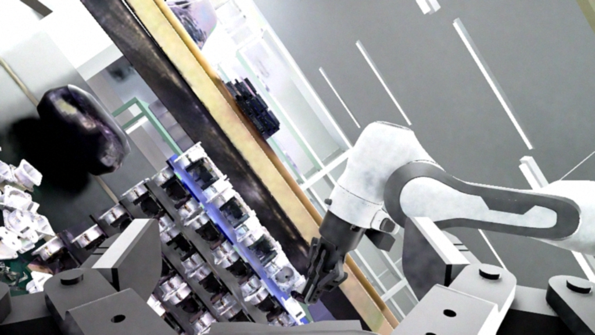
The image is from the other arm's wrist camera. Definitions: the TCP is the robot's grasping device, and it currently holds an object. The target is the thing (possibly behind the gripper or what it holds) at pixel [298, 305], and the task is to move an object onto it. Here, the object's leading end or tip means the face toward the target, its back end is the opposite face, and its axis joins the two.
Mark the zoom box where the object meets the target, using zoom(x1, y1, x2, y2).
zoom(240, 235, 340, 335)
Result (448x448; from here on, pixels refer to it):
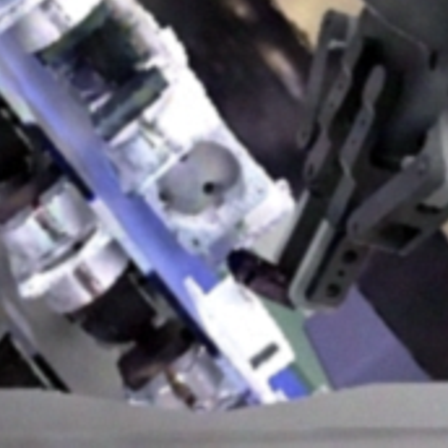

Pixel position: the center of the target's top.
[263, 315]

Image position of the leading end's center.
[259, 284]

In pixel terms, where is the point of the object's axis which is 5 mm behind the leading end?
[266, 275]

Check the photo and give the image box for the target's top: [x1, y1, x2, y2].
[233, 272, 294, 358]

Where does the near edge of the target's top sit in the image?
[259, 318]

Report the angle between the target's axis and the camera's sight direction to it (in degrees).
85

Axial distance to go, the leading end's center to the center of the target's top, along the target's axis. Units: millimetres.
6.3 mm

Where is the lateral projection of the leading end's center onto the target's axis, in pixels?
[276, 305]

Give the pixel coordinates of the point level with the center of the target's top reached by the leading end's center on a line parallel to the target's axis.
[247, 294]

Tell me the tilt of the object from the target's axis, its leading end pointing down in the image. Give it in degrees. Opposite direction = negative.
13

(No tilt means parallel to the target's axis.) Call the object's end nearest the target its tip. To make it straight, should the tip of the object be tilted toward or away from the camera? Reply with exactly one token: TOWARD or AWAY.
TOWARD
